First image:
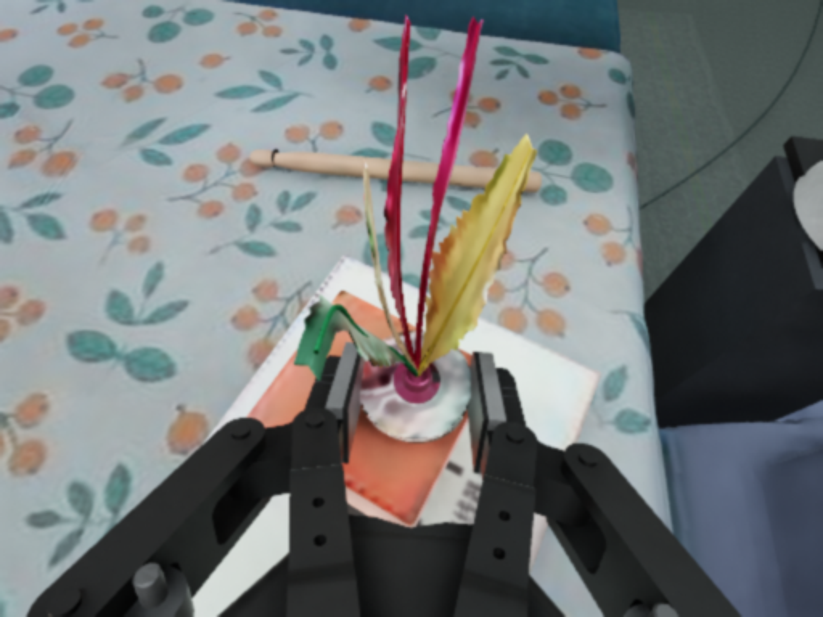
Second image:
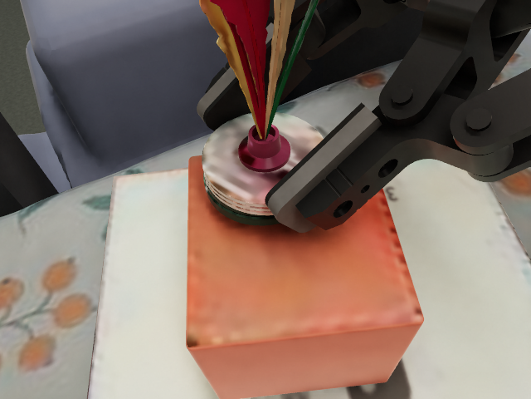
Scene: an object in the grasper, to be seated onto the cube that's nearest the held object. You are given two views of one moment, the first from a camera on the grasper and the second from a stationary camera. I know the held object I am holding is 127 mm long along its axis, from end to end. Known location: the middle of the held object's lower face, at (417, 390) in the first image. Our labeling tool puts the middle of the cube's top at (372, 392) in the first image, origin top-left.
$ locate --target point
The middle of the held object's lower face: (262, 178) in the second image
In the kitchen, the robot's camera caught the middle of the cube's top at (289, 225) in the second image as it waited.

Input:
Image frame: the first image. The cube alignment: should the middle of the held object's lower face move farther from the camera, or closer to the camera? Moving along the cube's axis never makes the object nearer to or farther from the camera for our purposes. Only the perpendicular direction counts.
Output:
farther
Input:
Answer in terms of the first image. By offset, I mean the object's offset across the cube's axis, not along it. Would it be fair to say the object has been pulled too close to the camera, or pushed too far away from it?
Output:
pulled
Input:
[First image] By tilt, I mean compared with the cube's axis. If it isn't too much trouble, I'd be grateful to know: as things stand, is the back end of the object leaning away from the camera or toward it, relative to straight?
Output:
Toward
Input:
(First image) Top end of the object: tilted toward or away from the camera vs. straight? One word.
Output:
toward
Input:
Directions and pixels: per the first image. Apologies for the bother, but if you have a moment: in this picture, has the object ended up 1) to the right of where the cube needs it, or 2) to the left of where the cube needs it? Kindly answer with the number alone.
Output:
1
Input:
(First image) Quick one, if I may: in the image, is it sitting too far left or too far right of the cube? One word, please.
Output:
right
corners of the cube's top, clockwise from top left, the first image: (341, 287), (494, 364), (412, 526), (240, 422)
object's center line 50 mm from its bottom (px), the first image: (423, 336)
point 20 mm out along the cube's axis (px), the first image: (369, 372)
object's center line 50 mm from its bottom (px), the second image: (256, 48)
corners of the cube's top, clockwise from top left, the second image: (187, 154), (367, 134), (427, 321), (184, 349)
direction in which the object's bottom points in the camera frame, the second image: [0.03, 0.61, 0.79]
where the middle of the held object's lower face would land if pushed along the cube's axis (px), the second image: (264, 190)
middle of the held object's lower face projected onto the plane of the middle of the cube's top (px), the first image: (416, 396)
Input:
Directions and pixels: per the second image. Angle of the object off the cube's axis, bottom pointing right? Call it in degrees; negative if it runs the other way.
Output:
-2
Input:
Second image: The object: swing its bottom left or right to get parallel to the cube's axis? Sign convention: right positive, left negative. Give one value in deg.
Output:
2
